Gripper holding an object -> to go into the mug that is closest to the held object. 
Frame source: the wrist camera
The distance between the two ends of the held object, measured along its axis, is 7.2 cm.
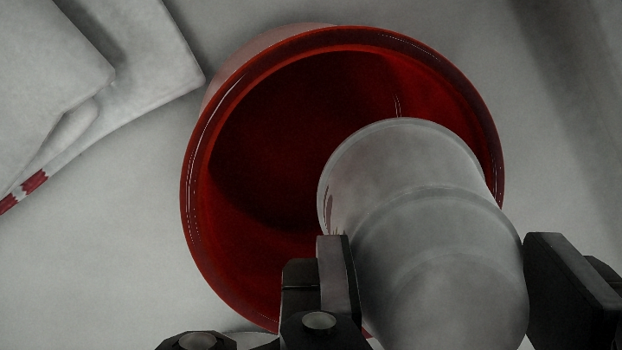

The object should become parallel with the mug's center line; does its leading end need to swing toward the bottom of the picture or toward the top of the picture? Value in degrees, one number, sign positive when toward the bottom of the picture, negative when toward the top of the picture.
1

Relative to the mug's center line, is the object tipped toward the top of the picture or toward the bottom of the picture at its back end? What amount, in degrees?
down, 1°

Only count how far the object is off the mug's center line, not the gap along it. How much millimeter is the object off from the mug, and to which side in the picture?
13.9 mm to the right

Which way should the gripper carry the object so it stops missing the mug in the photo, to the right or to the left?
It should carry it to the left.

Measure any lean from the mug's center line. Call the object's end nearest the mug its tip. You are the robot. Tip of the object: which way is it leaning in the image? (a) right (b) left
a
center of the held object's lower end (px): (400, 199)
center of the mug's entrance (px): (344, 194)
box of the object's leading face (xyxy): [316, 116, 484, 276]
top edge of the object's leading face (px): (404, 116)
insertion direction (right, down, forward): [-0.13, -0.26, 0.96]
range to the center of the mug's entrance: 22.1 cm
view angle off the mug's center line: 21°
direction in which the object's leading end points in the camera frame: [-0.01, -0.28, 0.96]
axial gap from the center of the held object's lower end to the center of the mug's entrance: 7.1 mm
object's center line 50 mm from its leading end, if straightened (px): (463, 271)
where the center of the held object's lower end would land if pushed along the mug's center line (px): (393, 191)
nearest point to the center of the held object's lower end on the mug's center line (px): (349, 202)
